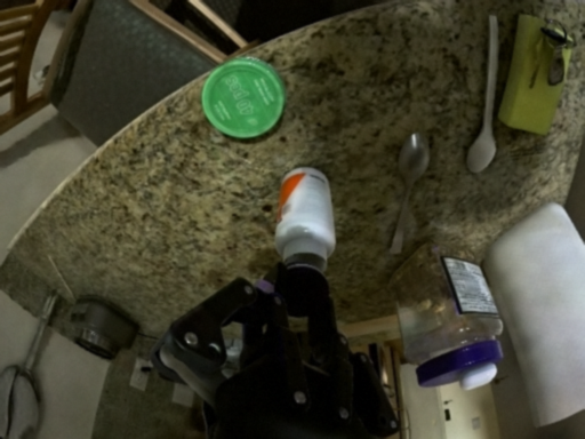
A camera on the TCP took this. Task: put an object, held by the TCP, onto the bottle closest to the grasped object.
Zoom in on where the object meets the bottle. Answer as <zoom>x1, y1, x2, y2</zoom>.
<zoom>230, 230, 350, 350</zoom>
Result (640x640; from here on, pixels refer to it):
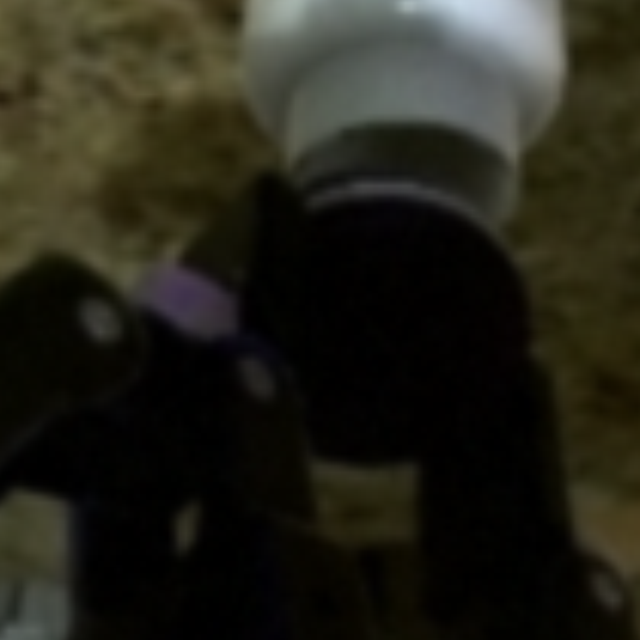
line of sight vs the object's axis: 29°
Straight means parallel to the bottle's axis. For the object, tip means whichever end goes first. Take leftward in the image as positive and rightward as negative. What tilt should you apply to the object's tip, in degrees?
-8°
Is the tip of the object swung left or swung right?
It's swung left.
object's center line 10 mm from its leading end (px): (379, 332)
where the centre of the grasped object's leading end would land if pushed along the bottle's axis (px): (372, 193)
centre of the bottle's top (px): (402, 193)
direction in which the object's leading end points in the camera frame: [-0.10, -0.25, 0.96]
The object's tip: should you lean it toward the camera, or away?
toward
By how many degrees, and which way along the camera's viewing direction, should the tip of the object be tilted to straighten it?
29° toward the camera
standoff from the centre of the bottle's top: 17.7 mm
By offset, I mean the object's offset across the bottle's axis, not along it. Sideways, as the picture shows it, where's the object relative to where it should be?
Too far left
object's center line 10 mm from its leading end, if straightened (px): (368, 358)
